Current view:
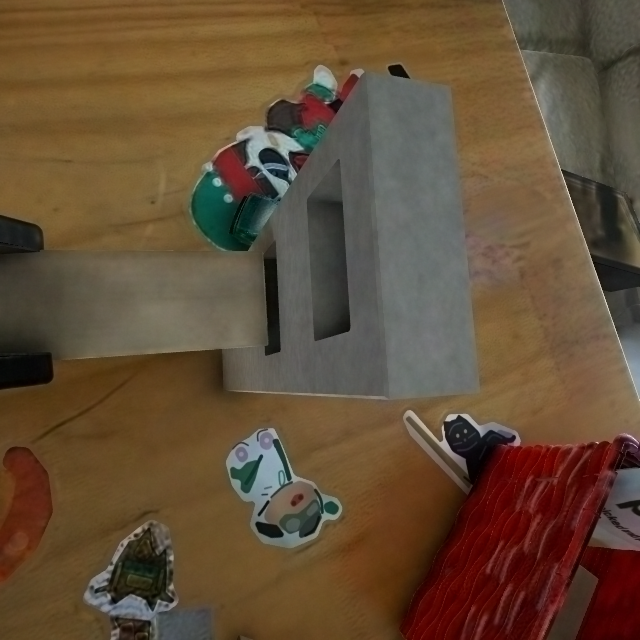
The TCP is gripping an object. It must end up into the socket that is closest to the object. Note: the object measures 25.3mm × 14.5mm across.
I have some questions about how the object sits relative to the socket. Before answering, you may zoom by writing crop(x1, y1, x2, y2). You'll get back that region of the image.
crop(0, 60, 370, 430)
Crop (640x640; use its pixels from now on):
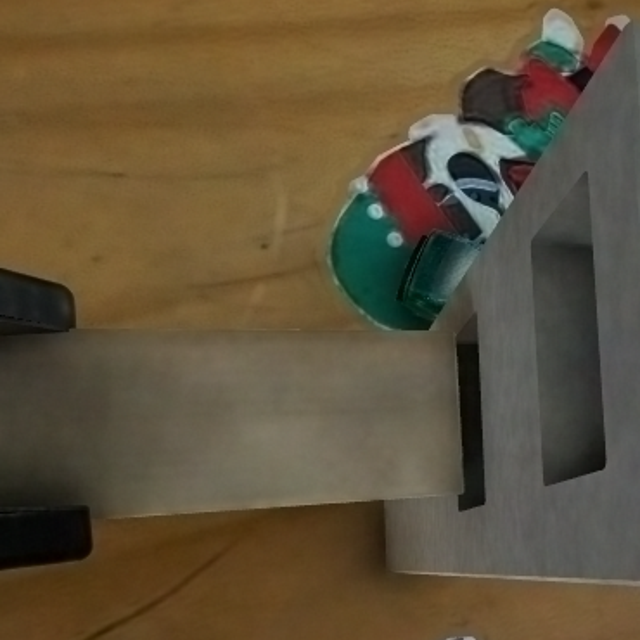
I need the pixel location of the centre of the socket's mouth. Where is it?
[467, 416]
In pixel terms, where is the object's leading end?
[449, 415]
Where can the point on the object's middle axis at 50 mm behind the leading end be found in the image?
[98, 427]
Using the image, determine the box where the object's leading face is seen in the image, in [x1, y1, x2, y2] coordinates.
[435, 329, 465, 494]
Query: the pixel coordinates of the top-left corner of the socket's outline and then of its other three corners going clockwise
[476, 309], [485, 504], [458, 512], [451, 341]
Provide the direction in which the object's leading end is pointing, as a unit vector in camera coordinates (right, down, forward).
[0.93, -0.05, 0.36]
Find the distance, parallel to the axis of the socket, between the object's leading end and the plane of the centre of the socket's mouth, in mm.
2.9 mm
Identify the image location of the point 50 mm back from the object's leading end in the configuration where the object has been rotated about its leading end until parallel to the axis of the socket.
[100, 414]
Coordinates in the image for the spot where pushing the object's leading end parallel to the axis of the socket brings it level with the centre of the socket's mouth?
[467, 415]
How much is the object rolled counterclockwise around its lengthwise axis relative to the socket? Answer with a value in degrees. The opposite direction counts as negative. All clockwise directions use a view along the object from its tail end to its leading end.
-5
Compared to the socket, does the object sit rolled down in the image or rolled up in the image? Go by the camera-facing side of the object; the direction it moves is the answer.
Down
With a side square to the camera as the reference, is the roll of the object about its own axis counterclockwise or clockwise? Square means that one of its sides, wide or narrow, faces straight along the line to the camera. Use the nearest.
Counterclockwise
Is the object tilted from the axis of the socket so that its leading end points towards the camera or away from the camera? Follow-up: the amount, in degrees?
Away, 2°
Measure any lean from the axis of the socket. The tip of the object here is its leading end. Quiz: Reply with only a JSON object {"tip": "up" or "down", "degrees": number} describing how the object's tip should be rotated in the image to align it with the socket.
{"tip": "down", "degrees": 2}
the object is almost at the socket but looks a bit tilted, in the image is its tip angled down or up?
its tip is angled up.
